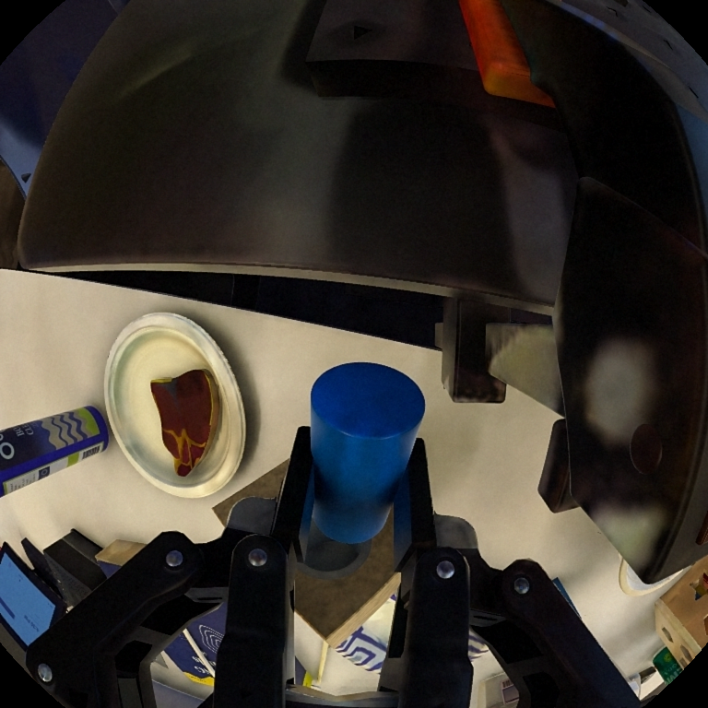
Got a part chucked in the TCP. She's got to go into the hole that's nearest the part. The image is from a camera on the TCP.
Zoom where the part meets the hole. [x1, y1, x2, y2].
[170, 350, 500, 680]
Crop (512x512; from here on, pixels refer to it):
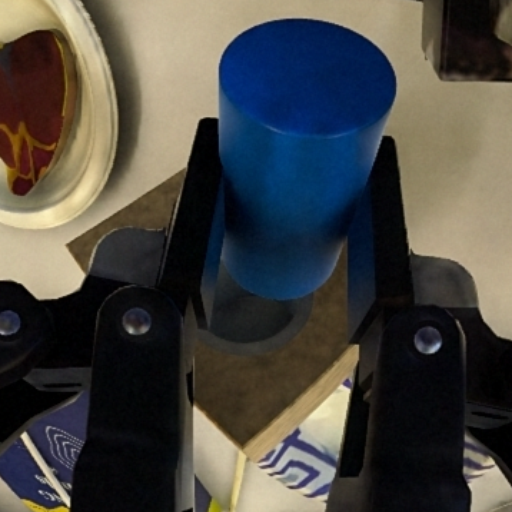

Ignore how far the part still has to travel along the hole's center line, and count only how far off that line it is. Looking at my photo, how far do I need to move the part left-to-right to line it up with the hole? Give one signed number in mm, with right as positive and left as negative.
-10.6 mm

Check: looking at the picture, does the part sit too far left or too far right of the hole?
Too far right

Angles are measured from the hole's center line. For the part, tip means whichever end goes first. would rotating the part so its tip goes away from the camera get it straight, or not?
no

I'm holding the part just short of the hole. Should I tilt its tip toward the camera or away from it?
Toward the camera.
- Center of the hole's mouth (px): (245, 293)
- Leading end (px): (279, 248)
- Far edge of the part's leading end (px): (272, 201)
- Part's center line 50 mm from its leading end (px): (301, 111)
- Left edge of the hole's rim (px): (190, 298)
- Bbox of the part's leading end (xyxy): [220, 201, 336, 300]
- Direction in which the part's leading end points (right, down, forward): [-0.08, 0.83, 0.54]
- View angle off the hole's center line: 25.3 deg
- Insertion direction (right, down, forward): [0.02, 0.85, 0.52]
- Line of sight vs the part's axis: 28.6 deg
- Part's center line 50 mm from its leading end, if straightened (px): (271, 104)
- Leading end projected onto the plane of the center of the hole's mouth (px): (281, 289)
